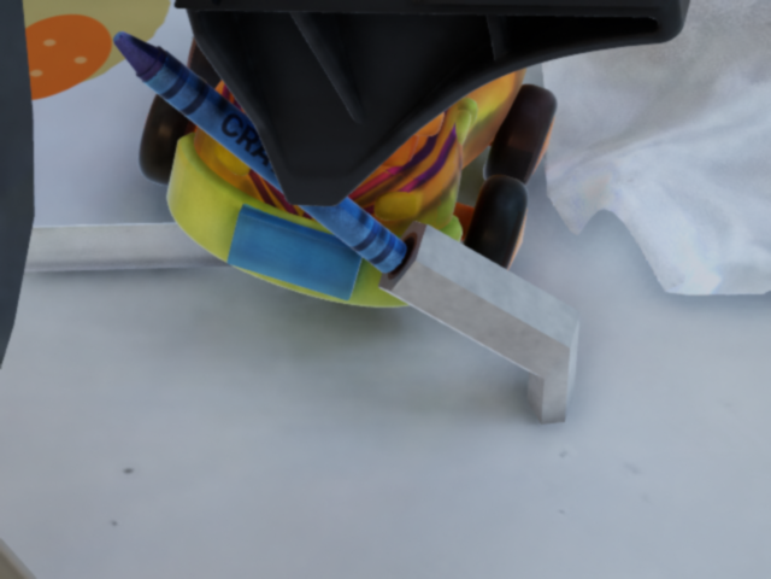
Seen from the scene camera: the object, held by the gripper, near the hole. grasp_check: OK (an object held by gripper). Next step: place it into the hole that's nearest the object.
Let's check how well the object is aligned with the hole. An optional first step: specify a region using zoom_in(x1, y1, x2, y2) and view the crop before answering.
zoom_in(280, 170, 430, 320)
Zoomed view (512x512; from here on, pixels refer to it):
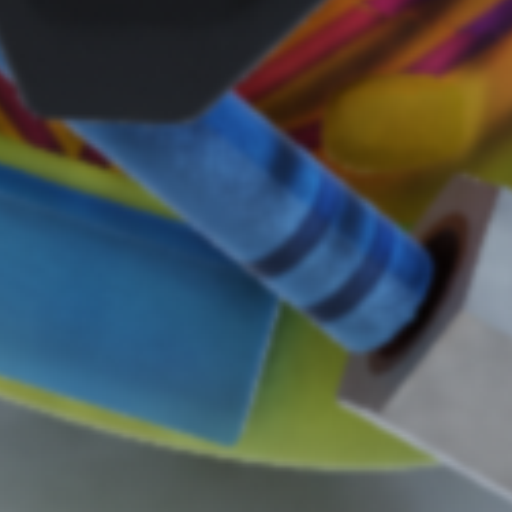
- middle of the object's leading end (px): (389, 302)
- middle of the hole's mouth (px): (417, 293)
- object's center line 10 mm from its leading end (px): (289, 221)
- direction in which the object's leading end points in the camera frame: [0.69, 0.54, 0.48]
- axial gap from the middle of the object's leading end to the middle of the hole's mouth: 1.6 mm
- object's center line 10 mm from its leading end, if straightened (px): (268, 233)
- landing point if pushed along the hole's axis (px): (408, 312)

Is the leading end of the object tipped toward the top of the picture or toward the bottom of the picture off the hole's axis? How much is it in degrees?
down, 8 degrees

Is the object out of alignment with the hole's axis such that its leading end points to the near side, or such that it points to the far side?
far side

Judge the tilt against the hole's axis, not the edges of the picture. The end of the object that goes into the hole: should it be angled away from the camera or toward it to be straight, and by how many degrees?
Toward the camera, 11°

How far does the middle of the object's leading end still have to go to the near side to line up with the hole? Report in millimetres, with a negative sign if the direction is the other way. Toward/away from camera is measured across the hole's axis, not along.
-0.5
